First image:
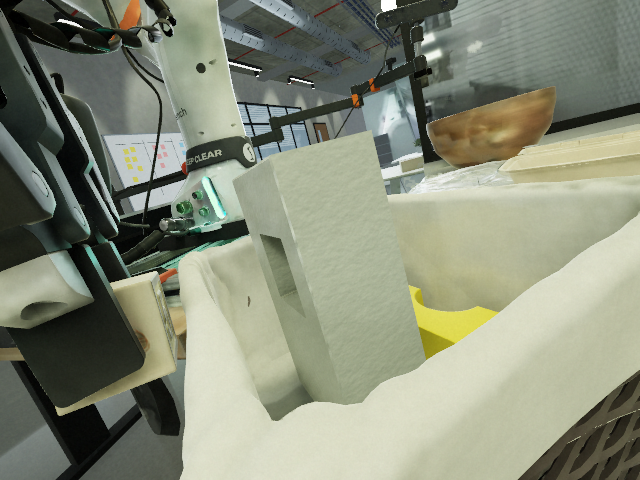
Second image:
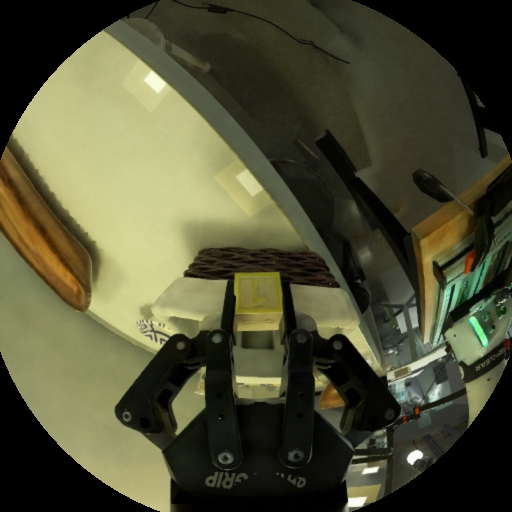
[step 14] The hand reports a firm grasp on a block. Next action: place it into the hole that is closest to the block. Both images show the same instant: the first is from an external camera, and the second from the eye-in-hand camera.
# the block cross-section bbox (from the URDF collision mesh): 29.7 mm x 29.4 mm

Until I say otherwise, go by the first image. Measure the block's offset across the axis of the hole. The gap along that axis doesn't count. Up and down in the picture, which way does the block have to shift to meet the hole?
Down

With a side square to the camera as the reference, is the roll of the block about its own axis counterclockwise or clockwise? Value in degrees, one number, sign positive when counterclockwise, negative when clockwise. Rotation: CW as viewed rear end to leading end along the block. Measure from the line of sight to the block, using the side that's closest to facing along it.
-11.5

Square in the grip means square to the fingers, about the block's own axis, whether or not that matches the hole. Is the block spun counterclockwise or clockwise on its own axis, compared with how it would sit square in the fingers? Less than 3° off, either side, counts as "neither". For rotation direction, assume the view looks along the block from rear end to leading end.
neither

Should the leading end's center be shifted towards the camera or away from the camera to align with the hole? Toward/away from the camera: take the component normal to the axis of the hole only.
Away

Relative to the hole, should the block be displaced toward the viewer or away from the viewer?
Away from the viewer

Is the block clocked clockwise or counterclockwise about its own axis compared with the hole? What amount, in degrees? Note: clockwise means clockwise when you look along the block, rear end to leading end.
Counterclockwise, 4.1°

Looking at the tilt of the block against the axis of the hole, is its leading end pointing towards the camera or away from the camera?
Away

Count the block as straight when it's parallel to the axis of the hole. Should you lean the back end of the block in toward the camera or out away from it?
away

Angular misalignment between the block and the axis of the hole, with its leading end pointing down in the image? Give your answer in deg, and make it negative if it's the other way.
4.9
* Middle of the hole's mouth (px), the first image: (280, 272)
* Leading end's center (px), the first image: (166, 315)
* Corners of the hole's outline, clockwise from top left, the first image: (259, 233), (280, 238), (306, 318), (280, 298)
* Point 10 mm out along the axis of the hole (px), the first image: (257, 282)
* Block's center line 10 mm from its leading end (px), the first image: (134, 325)
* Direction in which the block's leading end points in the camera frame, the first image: [0.88, -0.25, 0.40]
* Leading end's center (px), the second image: (257, 312)
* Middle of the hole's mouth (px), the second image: (258, 333)
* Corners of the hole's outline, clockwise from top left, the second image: (242, 318), (274, 319), (275, 349), (240, 348)
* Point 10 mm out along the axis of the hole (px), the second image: (258, 329)
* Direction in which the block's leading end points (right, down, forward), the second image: [-0.01, 0.67, 0.74]
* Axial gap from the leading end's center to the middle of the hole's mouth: 43.4 mm
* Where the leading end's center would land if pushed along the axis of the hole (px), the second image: (255, 335)
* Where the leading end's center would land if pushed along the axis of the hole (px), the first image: (281, 269)
